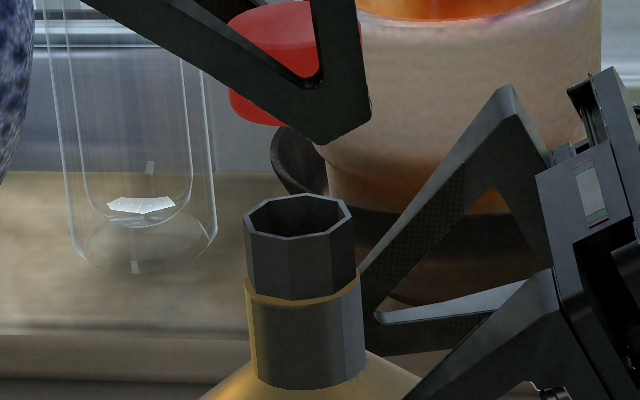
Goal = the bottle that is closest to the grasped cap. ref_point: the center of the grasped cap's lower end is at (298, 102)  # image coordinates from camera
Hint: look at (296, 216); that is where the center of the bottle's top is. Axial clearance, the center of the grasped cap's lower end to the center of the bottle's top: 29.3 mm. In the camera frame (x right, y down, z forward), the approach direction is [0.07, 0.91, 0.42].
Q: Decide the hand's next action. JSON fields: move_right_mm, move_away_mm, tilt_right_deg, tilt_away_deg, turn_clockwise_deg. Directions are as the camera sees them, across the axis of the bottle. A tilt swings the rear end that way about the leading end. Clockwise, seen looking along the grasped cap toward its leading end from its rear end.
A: {"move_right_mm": -2.5, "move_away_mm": 0.1, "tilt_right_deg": 0, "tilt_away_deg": 1, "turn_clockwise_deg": 0}
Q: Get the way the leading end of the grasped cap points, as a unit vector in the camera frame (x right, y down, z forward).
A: [0.08, 0.90, 0.42]
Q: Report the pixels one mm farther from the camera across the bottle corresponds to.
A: 1.8
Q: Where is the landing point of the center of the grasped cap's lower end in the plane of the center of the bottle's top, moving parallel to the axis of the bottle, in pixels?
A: (307, 215)
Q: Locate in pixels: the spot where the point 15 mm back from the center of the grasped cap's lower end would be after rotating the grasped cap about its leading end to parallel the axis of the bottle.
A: (293, 42)
